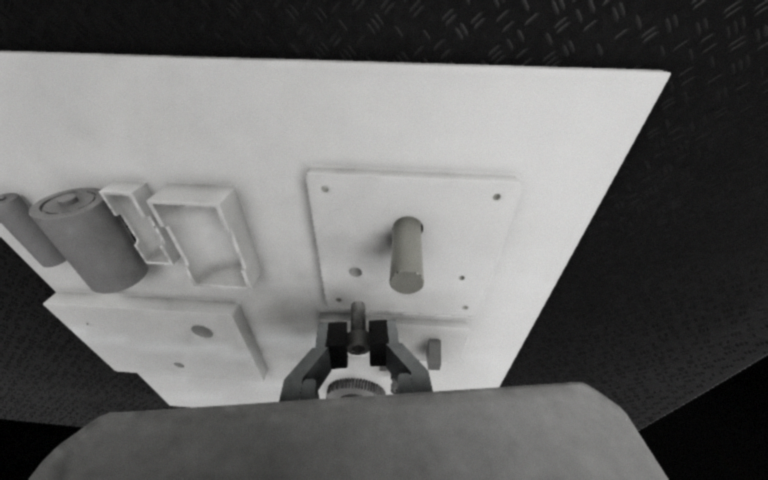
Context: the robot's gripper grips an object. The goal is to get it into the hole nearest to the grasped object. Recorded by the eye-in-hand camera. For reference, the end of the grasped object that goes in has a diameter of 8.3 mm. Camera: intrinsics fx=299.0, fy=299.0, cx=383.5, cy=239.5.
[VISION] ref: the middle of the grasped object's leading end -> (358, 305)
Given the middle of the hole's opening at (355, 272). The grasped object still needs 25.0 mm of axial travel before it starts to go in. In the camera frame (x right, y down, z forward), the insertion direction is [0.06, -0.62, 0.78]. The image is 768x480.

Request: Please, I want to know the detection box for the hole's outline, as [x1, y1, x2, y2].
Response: [348, 267, 361, 276]
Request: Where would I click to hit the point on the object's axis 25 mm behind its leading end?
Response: (358, 343)
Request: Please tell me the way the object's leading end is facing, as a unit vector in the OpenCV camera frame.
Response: [-0.07, -0.66, 0.75]
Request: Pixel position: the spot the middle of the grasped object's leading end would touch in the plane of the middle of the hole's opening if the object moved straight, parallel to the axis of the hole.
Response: (363, 275)
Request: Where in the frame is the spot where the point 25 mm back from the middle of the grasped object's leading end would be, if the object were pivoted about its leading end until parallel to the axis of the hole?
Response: (352, 342)
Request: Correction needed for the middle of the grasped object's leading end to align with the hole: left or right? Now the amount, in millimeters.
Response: Left, 5.4 mm
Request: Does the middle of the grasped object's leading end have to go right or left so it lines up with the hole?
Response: Left
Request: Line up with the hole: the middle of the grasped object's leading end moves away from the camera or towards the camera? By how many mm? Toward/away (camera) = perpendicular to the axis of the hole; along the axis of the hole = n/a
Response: Towards, 1.3 mm
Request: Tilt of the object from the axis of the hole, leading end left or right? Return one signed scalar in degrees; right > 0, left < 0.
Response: -8
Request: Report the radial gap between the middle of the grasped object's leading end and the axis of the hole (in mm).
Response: 5.5 mm
